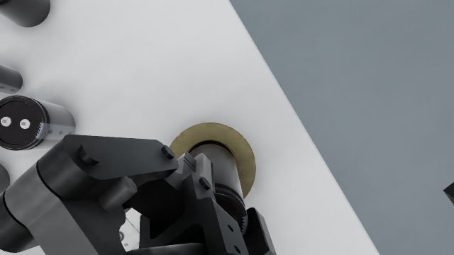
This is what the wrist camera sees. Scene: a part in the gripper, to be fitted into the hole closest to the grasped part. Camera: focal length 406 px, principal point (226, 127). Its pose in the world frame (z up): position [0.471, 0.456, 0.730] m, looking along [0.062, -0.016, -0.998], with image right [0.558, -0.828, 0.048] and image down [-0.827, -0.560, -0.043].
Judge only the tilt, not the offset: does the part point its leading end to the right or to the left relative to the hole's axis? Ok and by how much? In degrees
Unclear from this view: probably between 22° left and 55° right. I'd look again from closer, or from another side.

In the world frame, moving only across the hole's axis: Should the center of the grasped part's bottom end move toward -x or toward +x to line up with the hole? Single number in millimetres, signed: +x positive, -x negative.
0.1

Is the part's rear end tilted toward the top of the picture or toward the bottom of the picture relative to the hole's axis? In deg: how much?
Hard to tell from this view: somewhere between 35° up and 42° down. I'd look again from closer, or from another side.

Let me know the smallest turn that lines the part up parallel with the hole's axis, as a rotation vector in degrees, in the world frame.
[-10, 14, 0]

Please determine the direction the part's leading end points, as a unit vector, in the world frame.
[0.25, 0.18, -0.95]
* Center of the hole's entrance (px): (210, 168)
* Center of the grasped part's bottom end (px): (209, 168)
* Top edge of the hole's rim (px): (210, 139)
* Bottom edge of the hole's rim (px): (210, 197)
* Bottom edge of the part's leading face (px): (209, 192)
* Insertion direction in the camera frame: [-0.05, 0.04, 1.00]
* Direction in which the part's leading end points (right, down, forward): [-0.06, -0.26, 0.96]

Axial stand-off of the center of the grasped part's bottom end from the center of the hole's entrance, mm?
Unclear from nearly end-on: about 0 to 11 mm. A look from the side would help.
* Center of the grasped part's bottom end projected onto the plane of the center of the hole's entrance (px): (209, 168)
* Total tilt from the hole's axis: 18°
